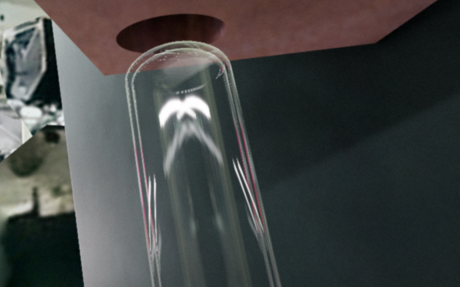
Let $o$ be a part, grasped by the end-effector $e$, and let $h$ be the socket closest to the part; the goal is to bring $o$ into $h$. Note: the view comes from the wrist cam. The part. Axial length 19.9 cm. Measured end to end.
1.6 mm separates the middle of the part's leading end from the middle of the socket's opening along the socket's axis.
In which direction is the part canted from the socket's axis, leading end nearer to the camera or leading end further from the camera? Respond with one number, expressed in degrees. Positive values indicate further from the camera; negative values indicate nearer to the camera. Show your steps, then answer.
If it were straight, the part would be seen about 69° from end-on
It's seen about 65° from end-on
Its rear end leans 69 - 65 = 4° nearer to the camera, so its leading end points further from the camera
So: 4

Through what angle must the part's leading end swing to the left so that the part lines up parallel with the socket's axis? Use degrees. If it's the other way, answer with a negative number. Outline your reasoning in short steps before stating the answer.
Leading end at (173, 48)
30 mm back along its center line: (202, 206)
If it were straight, that would be at (192, 207)
The difference has a component of 9.4 px to the right
At about 5.74 px/mm, that's 9.4 / 5.74 = 1.6 mm
Its rear end leans asin(1.6 / 30) = 3° that way, so its leading end points to the left
So: -3

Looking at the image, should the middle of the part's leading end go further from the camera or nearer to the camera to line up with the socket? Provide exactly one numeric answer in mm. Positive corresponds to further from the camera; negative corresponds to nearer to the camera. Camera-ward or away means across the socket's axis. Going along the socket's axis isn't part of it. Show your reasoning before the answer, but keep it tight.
Leading end at (173, 48), socket at (172, 36)
Gap along the axis ≈ 1.6 mm
Pushed straight in, it lands at (172, 40)
Its miss has a component of 4.6 px further from the camera
Scale that way ≈ 1.98 px/mm
Offset = 4.6 / 1.98 = 2.3 mm
So: -2.3

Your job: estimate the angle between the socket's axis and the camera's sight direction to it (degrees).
67°

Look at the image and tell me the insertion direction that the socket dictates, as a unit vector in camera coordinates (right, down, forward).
[-0.13, -0.97, 0.21]

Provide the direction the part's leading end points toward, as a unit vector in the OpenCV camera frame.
[-0.18, -0.94, 0.28]

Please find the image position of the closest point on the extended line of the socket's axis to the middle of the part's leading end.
(173, 44)
